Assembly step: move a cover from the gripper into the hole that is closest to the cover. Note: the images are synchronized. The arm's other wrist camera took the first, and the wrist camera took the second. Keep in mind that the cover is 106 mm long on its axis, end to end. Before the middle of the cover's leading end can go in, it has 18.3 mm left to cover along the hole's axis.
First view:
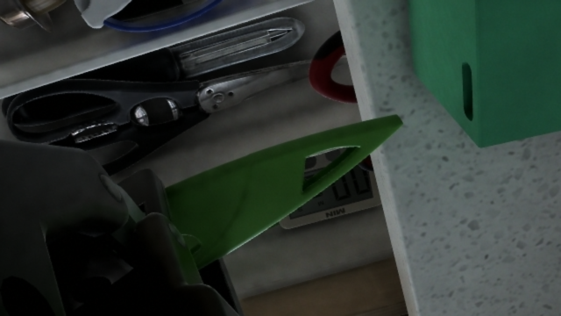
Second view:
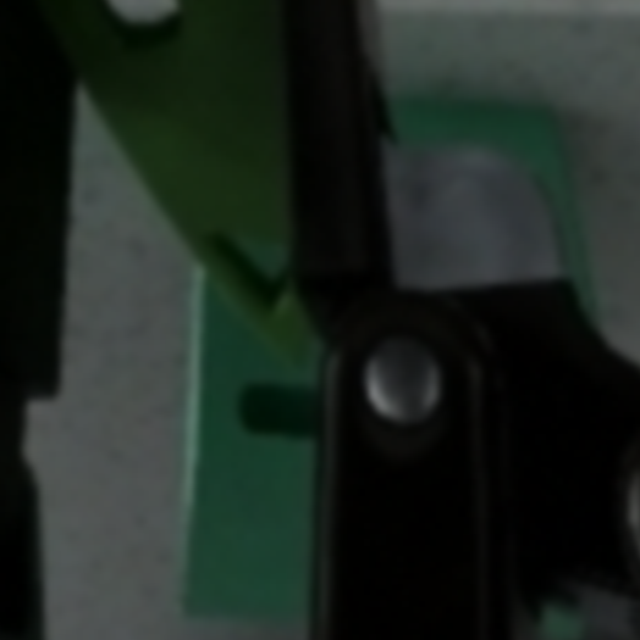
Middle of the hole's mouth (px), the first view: x=467, y=91
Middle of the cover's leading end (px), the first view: x=400, y=119
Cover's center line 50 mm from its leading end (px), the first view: x=222, y=206
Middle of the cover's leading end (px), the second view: x=297, y=353
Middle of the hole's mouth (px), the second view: x=299, y=411
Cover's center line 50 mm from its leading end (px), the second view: x=221, y=96
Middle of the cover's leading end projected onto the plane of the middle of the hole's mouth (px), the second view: x=285, y=437
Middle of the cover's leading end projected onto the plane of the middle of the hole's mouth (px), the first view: x=472, y=103

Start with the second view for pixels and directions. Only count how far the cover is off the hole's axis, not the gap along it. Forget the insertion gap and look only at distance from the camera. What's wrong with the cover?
Too close to the camera.

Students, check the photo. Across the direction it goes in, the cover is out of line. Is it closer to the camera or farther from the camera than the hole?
Closer

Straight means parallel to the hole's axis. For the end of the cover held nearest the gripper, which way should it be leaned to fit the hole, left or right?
right

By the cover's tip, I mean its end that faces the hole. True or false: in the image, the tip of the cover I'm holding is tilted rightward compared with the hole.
True

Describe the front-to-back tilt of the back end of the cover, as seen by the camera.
Leaning toward the camera

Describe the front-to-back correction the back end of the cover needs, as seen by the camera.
Leaning away from the camera

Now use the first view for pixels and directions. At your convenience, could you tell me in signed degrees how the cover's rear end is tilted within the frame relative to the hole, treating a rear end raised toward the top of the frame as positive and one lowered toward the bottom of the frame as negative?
-13.8°
